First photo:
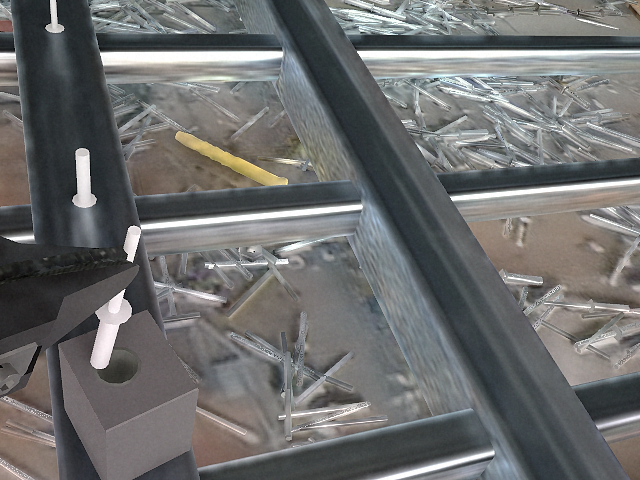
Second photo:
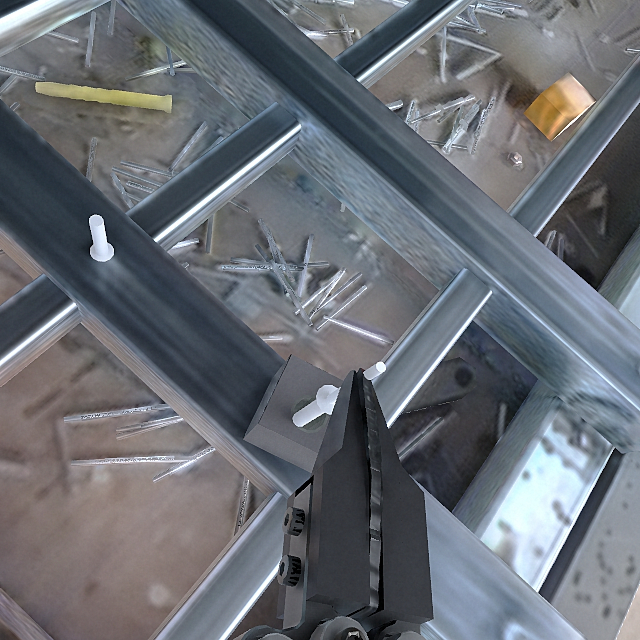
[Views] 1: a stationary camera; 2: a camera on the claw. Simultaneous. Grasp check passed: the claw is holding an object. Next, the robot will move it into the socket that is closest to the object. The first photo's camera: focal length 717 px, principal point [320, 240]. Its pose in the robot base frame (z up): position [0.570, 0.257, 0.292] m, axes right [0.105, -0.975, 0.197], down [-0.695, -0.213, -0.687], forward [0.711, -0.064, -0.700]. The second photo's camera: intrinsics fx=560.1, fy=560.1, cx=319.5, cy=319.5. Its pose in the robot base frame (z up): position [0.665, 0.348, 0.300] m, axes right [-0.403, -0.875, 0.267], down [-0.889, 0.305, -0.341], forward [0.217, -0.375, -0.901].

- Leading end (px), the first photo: [99, 361]
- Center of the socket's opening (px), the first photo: [117, 366]
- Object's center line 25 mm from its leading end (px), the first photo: [113, 307]
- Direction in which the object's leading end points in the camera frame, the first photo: [-0.35, 0.65, 0.68]
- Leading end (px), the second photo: [299, 419]
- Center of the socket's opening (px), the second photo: [309, 413]
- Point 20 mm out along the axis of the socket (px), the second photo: [326, 400]
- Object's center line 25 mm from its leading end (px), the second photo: [331, 398]
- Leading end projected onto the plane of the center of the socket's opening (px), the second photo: [298, 420]
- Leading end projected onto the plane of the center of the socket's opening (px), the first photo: [99, 364]
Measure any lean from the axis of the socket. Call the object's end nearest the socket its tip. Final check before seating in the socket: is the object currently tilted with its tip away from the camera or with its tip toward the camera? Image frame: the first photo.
It is tilted with its tip 3° away from the camera.
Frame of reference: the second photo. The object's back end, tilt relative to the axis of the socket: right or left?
Right
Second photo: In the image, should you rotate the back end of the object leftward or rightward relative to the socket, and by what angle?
Leftward, 8°
